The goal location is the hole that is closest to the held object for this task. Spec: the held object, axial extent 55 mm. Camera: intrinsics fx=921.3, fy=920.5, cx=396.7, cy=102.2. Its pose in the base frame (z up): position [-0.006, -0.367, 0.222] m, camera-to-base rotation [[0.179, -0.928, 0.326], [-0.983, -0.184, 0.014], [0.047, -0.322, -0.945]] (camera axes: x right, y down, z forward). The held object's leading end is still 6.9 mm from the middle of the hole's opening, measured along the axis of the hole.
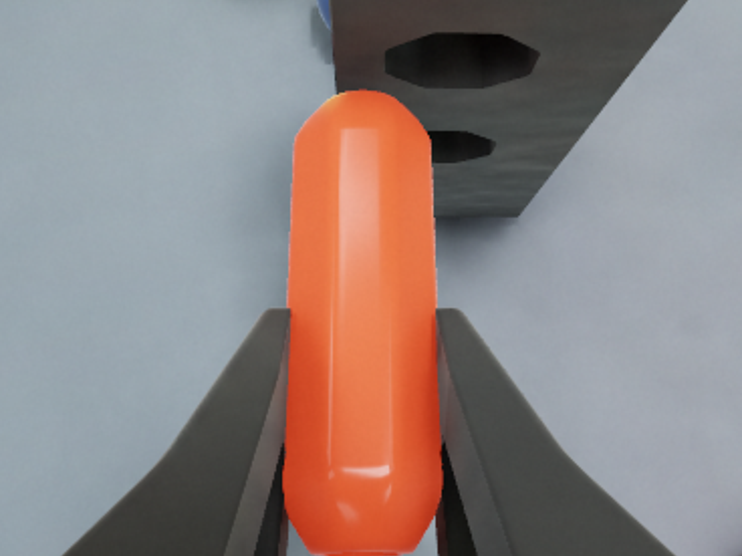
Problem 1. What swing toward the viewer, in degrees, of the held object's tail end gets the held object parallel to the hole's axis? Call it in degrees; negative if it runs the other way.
-11
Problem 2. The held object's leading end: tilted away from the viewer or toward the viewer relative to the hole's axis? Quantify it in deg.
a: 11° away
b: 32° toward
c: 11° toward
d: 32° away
a
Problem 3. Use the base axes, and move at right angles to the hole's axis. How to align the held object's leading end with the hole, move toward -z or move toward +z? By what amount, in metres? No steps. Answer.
+z, 0.0006 m
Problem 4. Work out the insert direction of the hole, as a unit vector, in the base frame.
[0.98, 0.18, 0.00]
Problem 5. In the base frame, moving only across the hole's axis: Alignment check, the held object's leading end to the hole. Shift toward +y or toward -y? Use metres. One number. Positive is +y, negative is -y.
-0.0132
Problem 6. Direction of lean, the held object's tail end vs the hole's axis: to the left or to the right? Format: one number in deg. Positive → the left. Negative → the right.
-1
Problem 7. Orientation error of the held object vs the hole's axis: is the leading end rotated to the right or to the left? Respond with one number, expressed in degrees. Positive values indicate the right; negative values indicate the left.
-1
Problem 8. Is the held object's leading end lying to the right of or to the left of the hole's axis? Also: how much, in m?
left, 0.0134 m
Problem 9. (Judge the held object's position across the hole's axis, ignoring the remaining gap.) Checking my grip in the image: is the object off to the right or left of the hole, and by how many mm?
Left, 13.4 mm
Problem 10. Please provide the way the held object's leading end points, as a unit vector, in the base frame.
[0.96, 0.18, -0.19]
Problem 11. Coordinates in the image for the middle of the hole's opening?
(460, 62)
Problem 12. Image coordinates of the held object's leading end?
(362, 109)
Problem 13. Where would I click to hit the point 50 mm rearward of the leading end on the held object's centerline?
(361, 508)
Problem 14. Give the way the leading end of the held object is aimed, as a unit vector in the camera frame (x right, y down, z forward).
[-0.02, -0.87, 0.50]
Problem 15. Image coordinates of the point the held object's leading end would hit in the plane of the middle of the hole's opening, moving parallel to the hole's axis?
(363, 62)
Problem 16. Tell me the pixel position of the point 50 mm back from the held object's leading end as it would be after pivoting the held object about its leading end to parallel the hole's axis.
(356, 509)
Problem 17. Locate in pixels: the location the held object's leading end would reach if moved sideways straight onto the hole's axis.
(461, 109)
